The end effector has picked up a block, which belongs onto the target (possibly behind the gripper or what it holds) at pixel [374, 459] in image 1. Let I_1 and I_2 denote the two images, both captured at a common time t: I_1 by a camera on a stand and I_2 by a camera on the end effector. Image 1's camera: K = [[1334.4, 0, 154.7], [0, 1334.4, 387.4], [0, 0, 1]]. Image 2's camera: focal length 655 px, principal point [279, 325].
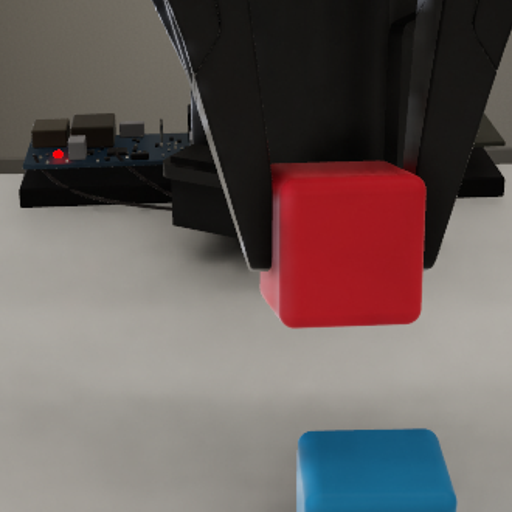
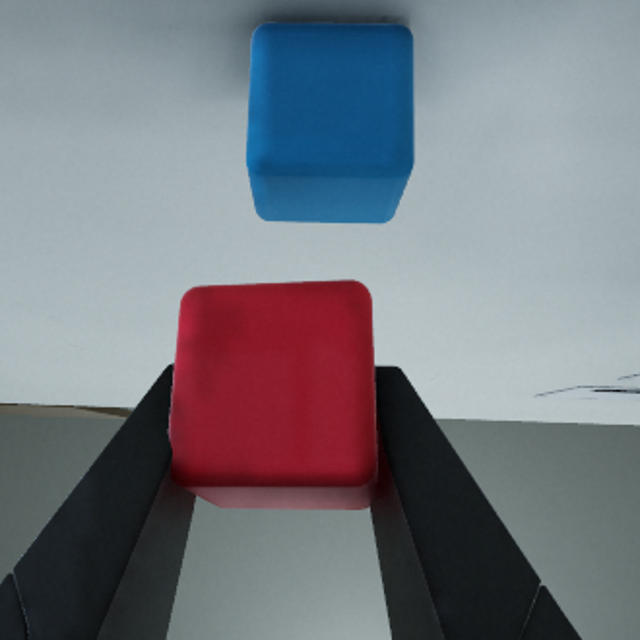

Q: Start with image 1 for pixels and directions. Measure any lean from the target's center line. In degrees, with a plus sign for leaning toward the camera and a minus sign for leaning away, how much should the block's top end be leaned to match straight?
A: +12°
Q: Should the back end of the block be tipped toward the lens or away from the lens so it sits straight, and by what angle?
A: Toward the lens, 12°
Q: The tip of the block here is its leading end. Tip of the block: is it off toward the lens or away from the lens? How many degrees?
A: Toward the lens, 12°
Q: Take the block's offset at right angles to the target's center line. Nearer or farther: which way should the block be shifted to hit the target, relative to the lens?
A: Nearer
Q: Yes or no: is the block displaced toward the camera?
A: No
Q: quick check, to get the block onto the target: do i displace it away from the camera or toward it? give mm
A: toward the camera, 12.9 mm
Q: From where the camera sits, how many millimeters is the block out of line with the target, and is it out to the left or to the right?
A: 7.5 mm, to the left
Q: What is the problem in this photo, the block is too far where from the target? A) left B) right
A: A
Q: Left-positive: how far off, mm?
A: 7.5 mm
